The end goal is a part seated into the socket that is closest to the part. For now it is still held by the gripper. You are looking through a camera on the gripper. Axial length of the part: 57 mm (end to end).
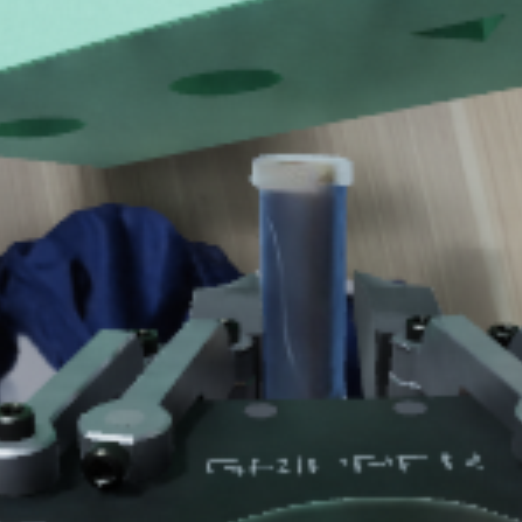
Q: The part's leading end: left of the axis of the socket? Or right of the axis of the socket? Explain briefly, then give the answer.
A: Leading end at [301, 157], socket at [225, 83]
Gap along the axis ≈ 16.3 mm
Pushed straight in, it lands at [293, 80]
Its miss has a component of 67.1 px right
Scale that way ≈ 4.85 px/mm
Offset = 67.1 / 4.85 = 13.8 mm
=> Right
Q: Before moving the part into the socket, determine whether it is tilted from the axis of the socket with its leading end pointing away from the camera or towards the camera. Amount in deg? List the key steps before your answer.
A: If it were straight, the part would be seen about 82° from end-on
It's seen about 94° from end-on
Its back end leans 94 - 82 = 12° away from the camera, so its leading end points towards the camera
=> Towards, 12°
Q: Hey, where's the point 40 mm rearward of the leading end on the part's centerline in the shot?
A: [297, 347]
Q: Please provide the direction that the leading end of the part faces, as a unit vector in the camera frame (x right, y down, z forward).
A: [0.01, -0.99, -0.11]
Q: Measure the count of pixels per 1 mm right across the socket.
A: 4.9
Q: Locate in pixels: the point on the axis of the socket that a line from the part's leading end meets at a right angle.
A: [233, 161]
